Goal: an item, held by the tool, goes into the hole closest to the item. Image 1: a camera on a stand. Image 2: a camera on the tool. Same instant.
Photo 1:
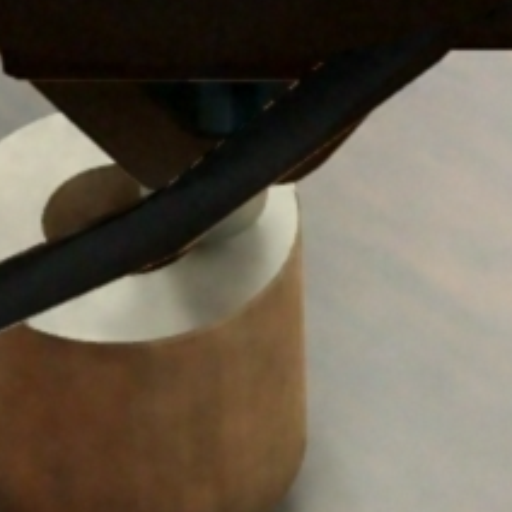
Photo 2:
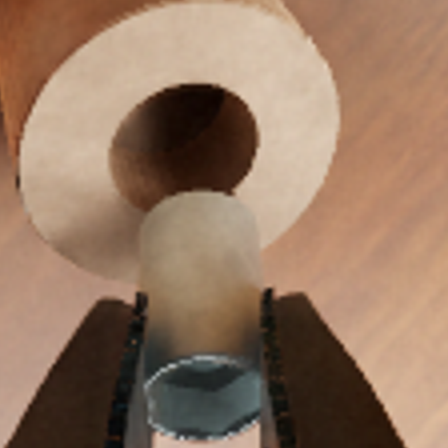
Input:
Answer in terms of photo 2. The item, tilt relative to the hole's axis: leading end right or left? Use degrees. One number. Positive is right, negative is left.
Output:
15
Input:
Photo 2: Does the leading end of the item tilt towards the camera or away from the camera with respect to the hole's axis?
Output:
towards
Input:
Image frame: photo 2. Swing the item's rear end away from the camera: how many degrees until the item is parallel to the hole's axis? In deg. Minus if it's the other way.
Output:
-3
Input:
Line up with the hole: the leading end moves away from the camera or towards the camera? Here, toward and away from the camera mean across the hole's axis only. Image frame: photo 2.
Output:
towards
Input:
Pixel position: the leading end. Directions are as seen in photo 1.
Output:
(203, 191)
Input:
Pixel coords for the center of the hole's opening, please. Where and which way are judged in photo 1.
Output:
(123, 218)
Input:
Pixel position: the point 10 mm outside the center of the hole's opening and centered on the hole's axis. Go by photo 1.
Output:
(118, 144)
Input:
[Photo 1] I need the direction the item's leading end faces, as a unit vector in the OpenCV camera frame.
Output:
[-0.09, 0.51, 0.86]
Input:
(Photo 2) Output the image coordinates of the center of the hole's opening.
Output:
(185, 151)
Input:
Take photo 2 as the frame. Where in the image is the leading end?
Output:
(199, 231)
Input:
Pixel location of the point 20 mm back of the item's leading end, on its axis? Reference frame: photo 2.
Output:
(205, 396)
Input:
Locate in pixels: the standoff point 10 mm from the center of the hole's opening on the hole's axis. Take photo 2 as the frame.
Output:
(210, 207)
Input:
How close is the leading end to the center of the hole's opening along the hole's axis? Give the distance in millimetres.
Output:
3.3 mm
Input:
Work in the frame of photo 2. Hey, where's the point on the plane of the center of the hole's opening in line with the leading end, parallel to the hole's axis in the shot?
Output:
(191, 212)
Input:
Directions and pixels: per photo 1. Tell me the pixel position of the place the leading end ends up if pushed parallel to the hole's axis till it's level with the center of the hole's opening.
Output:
(204, 215)
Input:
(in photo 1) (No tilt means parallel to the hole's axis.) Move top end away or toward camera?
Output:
away
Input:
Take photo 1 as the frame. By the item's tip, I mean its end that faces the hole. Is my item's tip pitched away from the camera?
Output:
Yes.
